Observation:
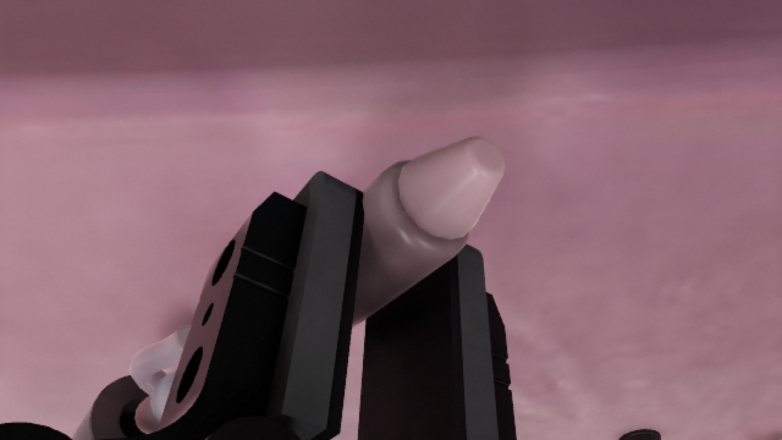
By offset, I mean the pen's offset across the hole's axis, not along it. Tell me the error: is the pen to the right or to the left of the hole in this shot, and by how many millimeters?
To the right, 1.0 millimeters
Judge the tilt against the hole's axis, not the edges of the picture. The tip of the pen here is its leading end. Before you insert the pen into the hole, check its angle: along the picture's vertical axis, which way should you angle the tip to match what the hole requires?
Down
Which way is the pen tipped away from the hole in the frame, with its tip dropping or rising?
rising
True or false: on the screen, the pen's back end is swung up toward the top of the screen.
False
